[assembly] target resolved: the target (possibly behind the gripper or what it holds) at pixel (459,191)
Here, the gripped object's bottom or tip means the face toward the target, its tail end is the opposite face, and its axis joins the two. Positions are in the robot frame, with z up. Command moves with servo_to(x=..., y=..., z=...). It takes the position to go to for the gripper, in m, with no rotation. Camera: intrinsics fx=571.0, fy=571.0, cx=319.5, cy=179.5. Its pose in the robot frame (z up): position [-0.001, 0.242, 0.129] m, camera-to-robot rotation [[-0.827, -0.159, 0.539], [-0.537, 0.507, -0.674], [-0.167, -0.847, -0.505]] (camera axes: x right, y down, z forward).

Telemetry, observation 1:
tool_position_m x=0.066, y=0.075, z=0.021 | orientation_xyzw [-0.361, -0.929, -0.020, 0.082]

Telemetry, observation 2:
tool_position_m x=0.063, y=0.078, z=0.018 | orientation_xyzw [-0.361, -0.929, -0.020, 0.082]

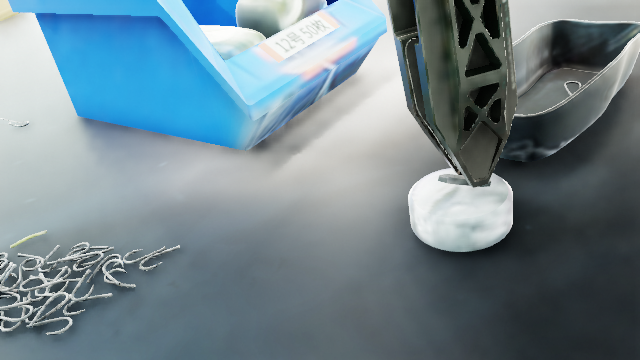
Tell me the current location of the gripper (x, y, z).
x=0.063, y=0.078, z=0.018
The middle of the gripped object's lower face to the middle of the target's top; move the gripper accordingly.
servo_to(x=0.065, y=0.077, z=0.013)
